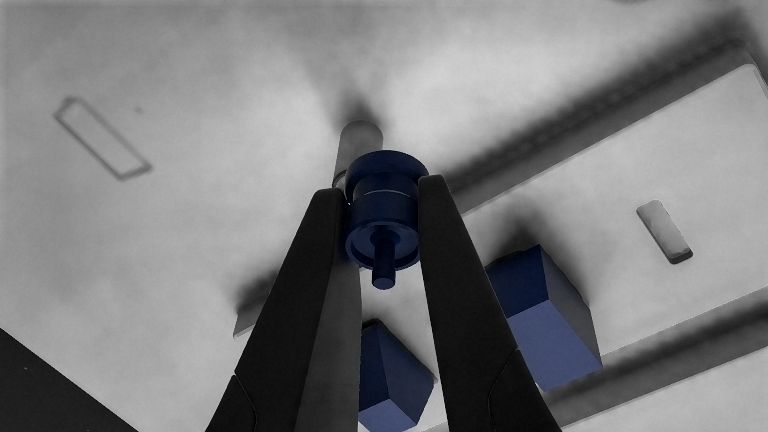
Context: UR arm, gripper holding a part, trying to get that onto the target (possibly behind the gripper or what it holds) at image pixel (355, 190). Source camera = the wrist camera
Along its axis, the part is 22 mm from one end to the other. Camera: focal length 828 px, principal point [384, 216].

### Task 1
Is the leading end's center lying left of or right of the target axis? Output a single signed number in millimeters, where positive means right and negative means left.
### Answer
+5.3
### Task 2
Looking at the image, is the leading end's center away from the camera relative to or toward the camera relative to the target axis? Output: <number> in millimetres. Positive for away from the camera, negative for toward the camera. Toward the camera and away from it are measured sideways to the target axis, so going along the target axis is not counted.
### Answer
-4.4
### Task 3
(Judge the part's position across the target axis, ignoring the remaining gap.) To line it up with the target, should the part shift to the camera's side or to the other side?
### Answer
the other side
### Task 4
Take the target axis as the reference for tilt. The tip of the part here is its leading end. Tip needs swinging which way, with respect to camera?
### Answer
Away from the camera.
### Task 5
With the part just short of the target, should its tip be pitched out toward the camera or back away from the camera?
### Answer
Back away from the camera
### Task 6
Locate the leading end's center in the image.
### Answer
[387, 179]
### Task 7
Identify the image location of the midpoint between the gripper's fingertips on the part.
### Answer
[380, 196]
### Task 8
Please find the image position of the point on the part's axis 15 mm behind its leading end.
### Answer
[384, 246]
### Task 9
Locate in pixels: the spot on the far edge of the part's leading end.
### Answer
[383, 207]
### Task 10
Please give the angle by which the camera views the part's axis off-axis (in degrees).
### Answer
46
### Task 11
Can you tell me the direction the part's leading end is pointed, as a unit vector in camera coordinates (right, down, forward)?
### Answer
[0.03, -0.74, 0.67]
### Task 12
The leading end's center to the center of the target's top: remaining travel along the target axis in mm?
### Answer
2.0 mm
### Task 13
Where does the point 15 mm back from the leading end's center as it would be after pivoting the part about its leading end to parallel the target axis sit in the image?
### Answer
[383, 233]
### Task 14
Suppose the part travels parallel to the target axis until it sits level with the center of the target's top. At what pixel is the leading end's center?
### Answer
[388, 172]
